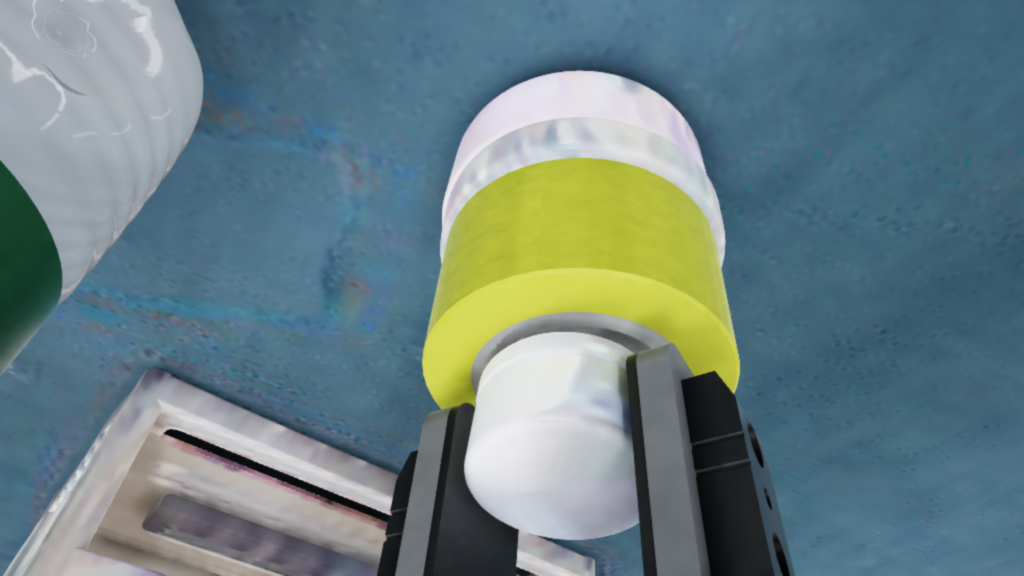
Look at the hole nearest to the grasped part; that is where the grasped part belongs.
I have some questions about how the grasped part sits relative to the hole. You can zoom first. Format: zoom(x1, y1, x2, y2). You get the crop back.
zoom(340, 170, 730, 560)
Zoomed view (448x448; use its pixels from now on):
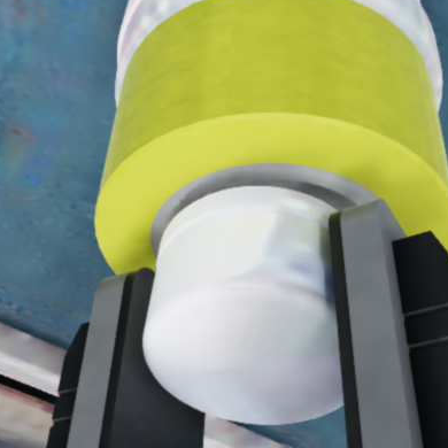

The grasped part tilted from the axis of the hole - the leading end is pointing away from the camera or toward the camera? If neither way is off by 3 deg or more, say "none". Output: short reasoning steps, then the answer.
If it were straight, the grasped part would be seen about 54° from end-on
It's seen about 48° from end-on
Its rear end leans 54 - 48 = 6° toward the camera, so its leading end points away from the camera
Answer: away

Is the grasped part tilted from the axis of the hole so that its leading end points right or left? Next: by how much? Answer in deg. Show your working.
Leading end at (261,256)
10 mm back along its center line: (258,310)
If it were straight, that would be at (260,314)
The difference has a component of 1.8 px left
At about 7.21 px/mm, that's 1.8 / 7.21 = 0.2 mm
Its rear end leans asin(0.2 / 10) = 1° that way, so its leading end points right
Answer: right, 1 deg

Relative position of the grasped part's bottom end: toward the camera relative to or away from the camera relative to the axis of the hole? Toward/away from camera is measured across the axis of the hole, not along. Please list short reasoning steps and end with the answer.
Leading end at (261,256), hole at (272,245)
Gap along the axis ≈ 5.4 mm
Pushed straight in, it lands at (262,227)
Its miss has a component of 17.4 px toward the camera
Scale that way ≈ 3.95 px/mm
Offset = 17.4 / 3.95 = 4.4 mm
Answer: toward
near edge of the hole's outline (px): (274,177)
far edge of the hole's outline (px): (271,301)
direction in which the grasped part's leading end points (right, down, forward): [0.10, -0.64, 0.76]
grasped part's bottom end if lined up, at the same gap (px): (272,273)
